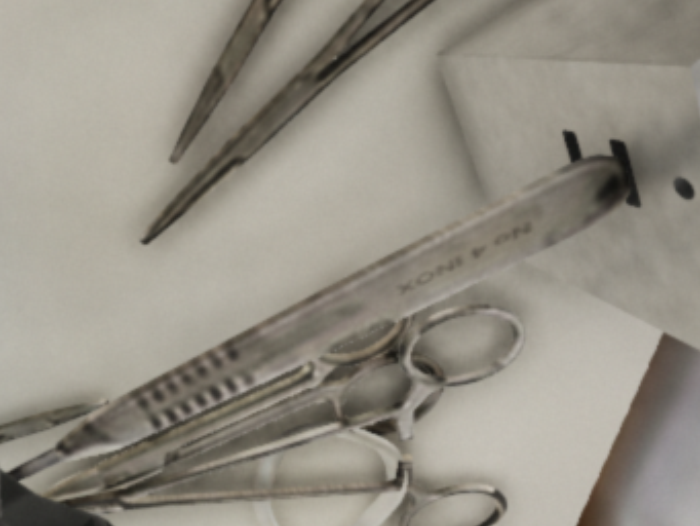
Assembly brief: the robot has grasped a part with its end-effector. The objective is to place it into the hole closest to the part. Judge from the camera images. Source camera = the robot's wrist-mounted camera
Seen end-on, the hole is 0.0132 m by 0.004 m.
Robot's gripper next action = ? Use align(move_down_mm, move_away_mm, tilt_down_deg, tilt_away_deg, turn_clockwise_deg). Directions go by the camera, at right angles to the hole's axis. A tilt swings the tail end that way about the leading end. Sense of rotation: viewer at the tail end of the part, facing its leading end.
align(0.1, 2.3, 0, 5, -1)
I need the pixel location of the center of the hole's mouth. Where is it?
(625, 173)
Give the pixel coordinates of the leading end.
(623, 174)
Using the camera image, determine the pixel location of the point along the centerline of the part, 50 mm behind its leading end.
(331, 318)
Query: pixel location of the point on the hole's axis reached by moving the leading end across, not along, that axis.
(617, 177)
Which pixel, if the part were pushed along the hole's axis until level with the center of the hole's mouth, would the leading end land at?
(632, 170)
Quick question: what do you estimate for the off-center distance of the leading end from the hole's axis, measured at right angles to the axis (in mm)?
2.3 mm
